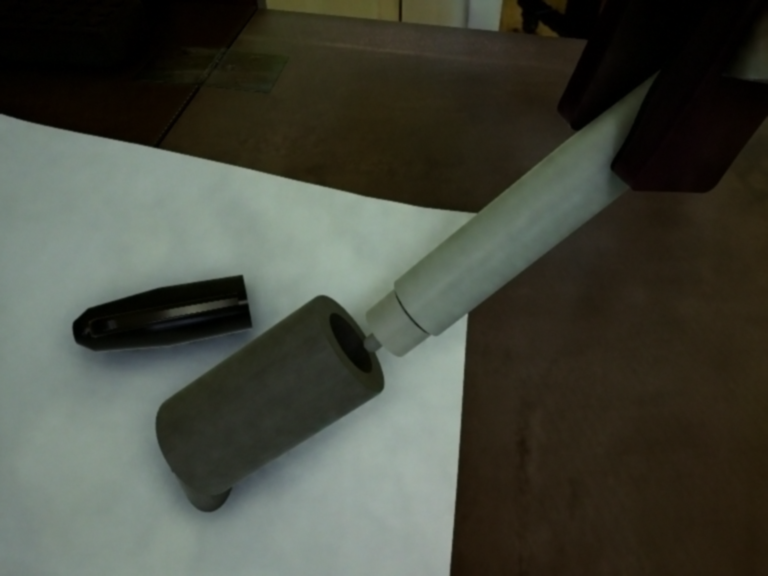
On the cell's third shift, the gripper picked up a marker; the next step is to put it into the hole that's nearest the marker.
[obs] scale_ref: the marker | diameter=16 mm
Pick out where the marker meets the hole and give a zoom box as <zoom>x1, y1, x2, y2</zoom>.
<zoom>290, 200, 580, 490</zoom>
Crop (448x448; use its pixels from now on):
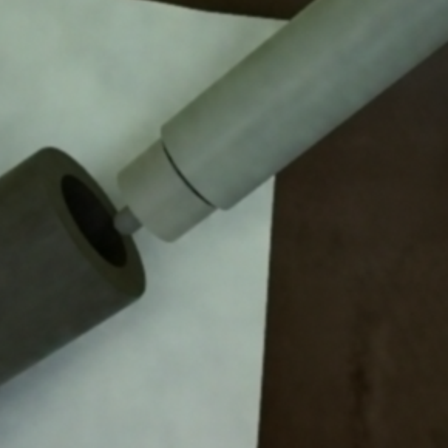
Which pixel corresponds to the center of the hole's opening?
(94, 220)
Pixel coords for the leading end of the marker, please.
(117, 229)
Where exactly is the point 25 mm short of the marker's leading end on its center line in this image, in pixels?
(241, 131)
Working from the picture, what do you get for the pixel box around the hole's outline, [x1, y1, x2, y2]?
[60, 174, 126, 267]
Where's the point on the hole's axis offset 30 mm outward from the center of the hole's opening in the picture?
(259, 111)
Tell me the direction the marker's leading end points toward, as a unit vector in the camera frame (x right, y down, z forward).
[-0.74, 0.60, 0.31]
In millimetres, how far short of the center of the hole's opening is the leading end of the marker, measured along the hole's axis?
2 mm
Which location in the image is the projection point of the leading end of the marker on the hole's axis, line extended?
(102, 215)
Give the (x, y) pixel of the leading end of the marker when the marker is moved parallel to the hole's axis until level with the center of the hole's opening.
(109, 234)
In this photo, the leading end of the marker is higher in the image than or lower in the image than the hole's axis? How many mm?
Lower, 3 mm
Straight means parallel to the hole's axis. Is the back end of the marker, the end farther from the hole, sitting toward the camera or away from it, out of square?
Toward the camera
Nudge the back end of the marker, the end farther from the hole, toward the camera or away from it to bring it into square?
Away from it
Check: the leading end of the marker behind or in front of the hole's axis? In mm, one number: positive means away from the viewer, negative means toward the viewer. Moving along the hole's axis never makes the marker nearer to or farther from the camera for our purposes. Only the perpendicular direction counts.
2
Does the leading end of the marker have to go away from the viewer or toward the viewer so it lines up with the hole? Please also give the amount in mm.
Toward, 2 mm
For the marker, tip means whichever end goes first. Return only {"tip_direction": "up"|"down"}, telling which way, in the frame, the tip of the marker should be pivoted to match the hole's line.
{"tip_direction": "up"}
